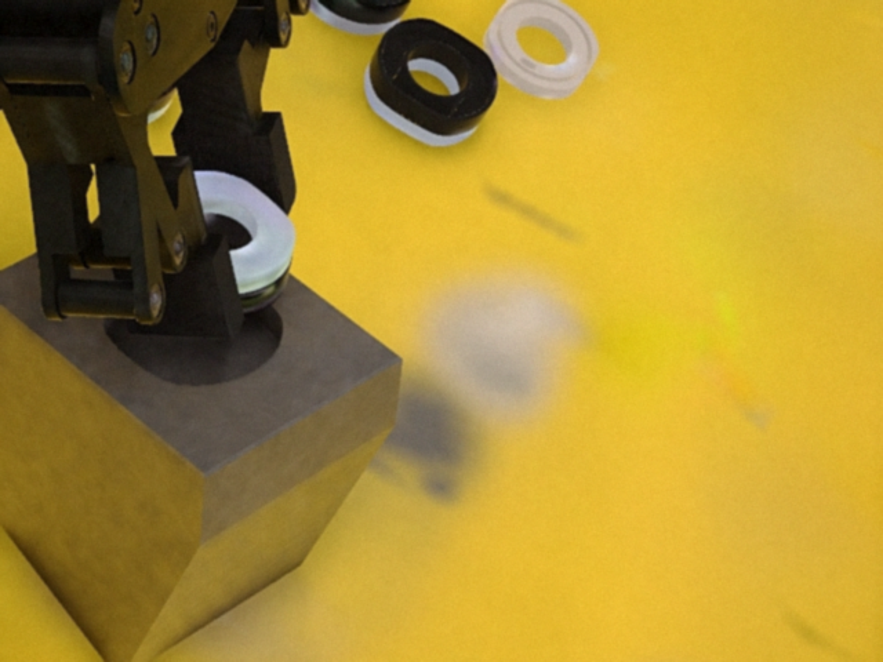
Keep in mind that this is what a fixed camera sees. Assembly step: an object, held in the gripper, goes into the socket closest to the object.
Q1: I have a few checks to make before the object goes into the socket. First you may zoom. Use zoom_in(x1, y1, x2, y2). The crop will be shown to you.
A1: zoom_in(0, 90, 380, 470)
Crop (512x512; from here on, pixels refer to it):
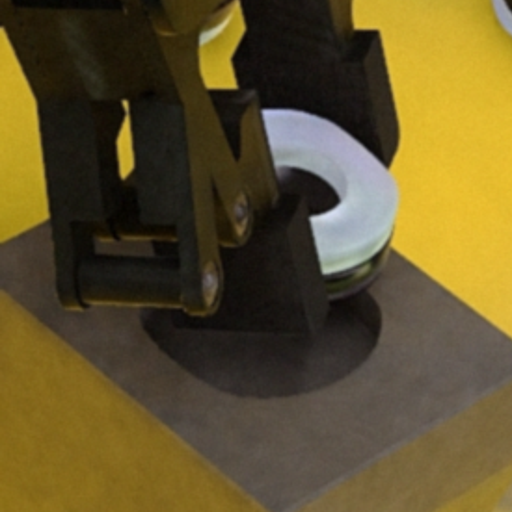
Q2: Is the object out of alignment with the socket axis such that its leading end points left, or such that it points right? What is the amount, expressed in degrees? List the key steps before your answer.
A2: Leading end at [281, 236]
10 mm back along its center line: [293, 179]
If it were straight, that would be at [284, 176]
The difference has a component of 9.0 px right
At about 7.96 px/mm, that's 9.0 / 7.96 = 1.1 mm
Its back end leans asin(1.1 / 10) = 6° that way, so its leading end points left
So: Left, 6°
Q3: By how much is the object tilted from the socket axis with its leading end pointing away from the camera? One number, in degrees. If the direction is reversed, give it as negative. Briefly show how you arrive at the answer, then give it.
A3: If it were straight, the object would be seen about 49° from end-on
It's seen about 48° from end-on
Its back end leans 49 - 48 = 1° closer to the camera, so its leading end points farther from the camera
So: 1
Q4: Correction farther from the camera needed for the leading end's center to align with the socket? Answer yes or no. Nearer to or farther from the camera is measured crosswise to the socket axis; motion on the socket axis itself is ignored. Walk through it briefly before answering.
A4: Leading end at [281, 236], socket at [260, 315]
Gap along the axis ≈ 3.5 mm
Pushed straight in, it lands at [280, 256]
Its miss has a component of 59.0 px farther from the camera
Scale that way ≈ 5.2 px/mm
Offset = 59.0 / 5.2 = 11.3 mm
So: No
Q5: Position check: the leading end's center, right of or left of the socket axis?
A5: Right
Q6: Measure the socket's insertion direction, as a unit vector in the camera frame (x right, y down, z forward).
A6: [-0.09, 0.74, 0.67]
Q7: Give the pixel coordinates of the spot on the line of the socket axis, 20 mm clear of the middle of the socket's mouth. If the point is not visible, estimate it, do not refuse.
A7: [266, 194]
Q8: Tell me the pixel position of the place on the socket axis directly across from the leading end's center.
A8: [261, 294]
